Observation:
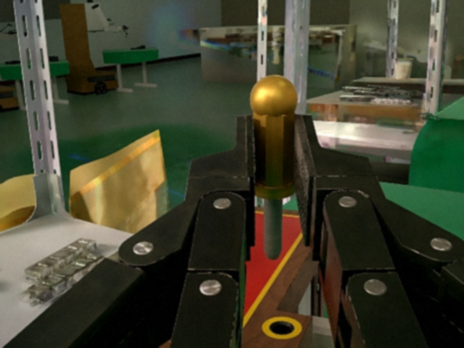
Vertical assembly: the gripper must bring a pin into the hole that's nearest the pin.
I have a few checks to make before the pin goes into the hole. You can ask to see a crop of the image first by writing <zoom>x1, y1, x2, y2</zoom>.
<zoom>170, 128, 390, 348</zoom>
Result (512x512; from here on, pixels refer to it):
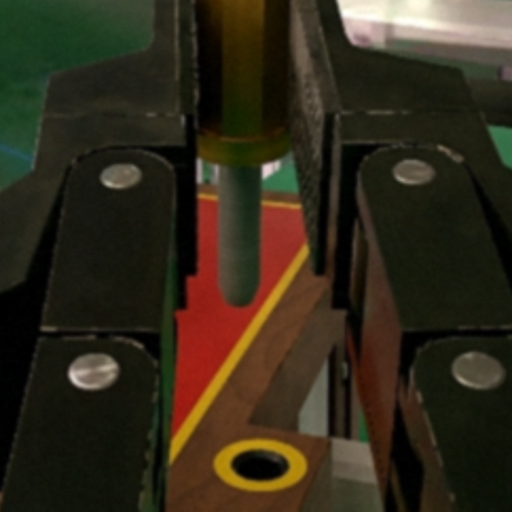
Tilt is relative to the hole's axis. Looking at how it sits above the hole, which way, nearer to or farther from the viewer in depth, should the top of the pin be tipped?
Away from the viewer
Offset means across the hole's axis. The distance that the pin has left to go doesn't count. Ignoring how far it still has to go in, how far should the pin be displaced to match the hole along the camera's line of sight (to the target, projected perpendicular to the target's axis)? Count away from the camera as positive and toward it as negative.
-5.8 mm
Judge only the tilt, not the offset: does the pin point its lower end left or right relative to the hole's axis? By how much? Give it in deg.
Left, 1°
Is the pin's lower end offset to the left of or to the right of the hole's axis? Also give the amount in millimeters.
Left, 2.7 mm
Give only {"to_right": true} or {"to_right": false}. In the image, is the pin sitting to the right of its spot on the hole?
{"to_right": false}
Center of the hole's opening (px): (260, 464)
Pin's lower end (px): (238, 301)
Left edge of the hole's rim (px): (234, 464)
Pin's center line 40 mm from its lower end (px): (240, 32)
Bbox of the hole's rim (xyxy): [234, 450, 286, 479]
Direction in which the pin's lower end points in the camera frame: [0.02, 0.92, 0.38]
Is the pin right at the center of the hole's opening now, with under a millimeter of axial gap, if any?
No
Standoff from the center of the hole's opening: 22.6 mm
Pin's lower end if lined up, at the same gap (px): (258, 319)
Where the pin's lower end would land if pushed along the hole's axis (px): (240, 442)
